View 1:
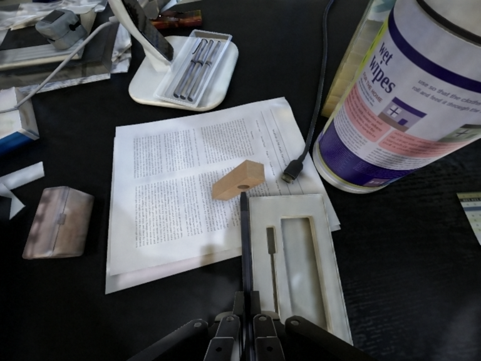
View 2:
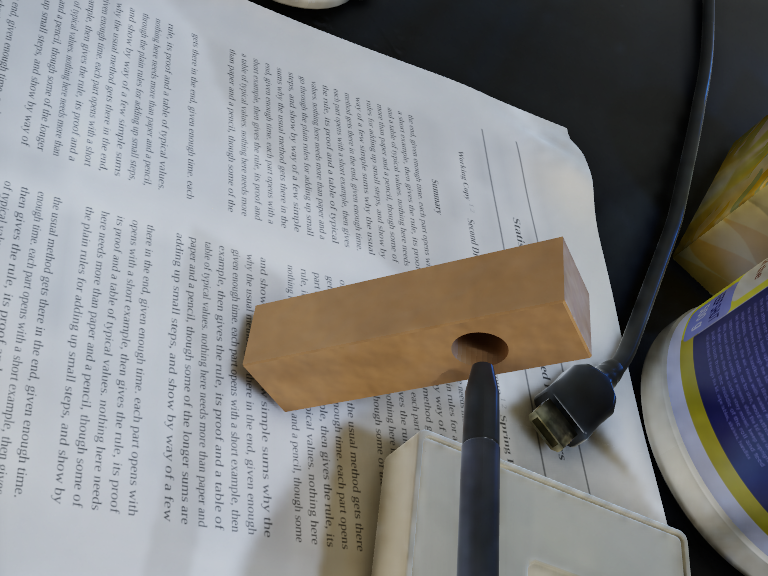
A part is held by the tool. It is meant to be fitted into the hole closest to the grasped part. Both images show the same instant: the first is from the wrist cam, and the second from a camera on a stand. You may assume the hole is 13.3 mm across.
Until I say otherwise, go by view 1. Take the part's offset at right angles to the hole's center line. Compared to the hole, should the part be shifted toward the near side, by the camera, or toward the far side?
Toward the far side, 2.0 mm.
